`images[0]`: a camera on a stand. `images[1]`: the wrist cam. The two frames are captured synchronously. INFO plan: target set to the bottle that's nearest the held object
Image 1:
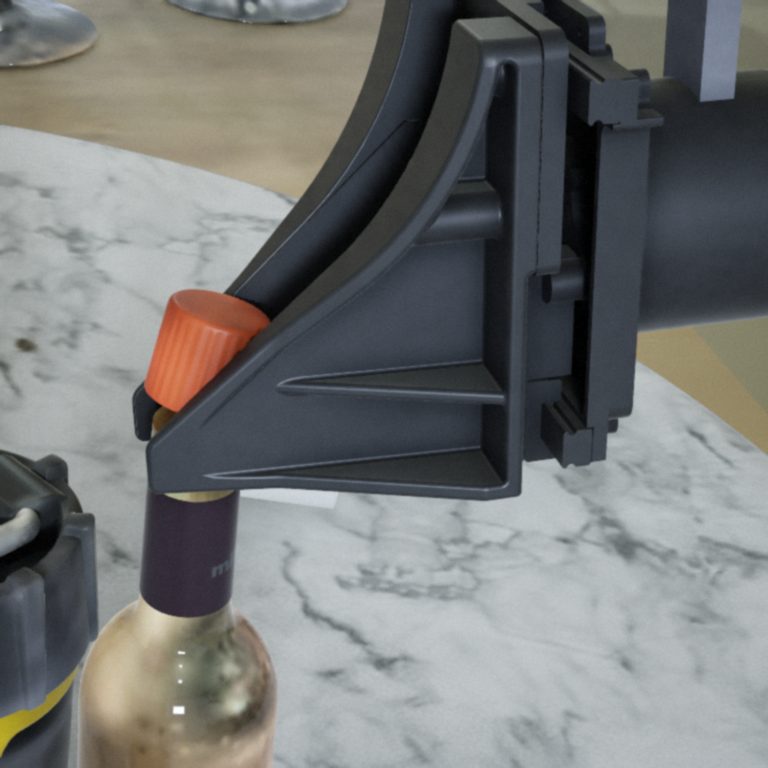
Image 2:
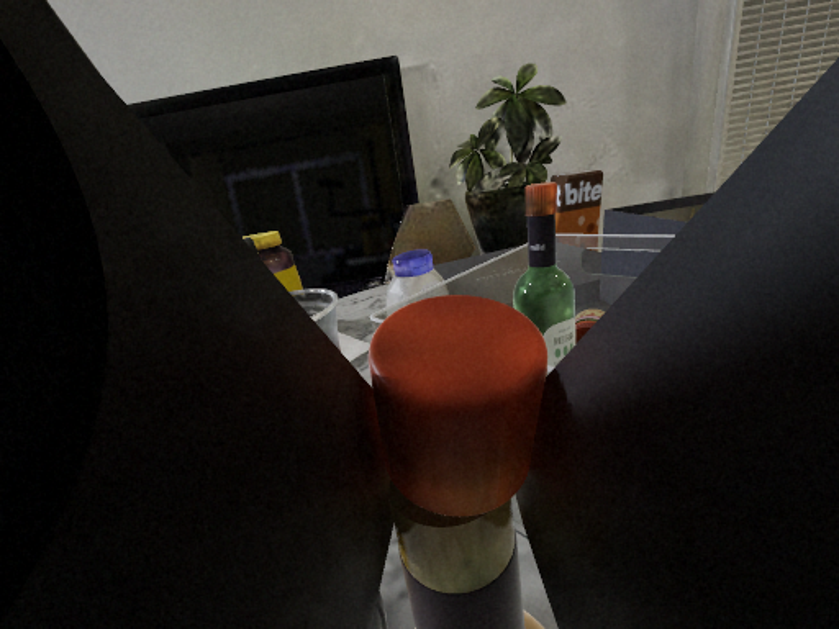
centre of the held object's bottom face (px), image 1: [195, 398]
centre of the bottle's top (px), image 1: [198, 422]
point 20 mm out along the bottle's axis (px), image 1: [204, 344]
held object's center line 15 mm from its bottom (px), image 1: [213, 337]
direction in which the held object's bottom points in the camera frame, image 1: [-0.29, 0.90, 0.34]
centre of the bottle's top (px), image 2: [446, 471]
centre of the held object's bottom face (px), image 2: [455, 444]
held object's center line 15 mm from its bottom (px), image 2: [456, 376]
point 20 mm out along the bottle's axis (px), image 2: [428, 367]
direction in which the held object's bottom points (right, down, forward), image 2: [0.05, 0.83, 0.56]
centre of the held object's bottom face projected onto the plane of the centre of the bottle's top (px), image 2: [459, 468]
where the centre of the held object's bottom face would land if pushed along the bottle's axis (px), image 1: [194, 417]
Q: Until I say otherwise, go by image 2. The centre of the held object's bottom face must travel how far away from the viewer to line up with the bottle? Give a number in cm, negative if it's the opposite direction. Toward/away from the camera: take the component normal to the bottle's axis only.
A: -0.04
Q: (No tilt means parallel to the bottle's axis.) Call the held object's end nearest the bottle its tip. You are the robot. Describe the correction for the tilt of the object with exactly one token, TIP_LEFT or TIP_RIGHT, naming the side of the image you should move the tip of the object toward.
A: TIP_RIGHT
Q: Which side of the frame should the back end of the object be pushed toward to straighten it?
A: Left
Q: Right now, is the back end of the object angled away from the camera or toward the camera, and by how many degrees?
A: Toward the camera, 13 degrees
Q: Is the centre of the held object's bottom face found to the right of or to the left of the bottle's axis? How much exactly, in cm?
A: 0.23 cm right
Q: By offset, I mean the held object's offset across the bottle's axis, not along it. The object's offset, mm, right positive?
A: 2.3 mm
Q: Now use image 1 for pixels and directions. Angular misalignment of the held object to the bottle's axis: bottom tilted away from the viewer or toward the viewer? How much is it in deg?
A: 9 degrees toward
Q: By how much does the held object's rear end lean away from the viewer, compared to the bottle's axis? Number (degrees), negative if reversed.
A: 9
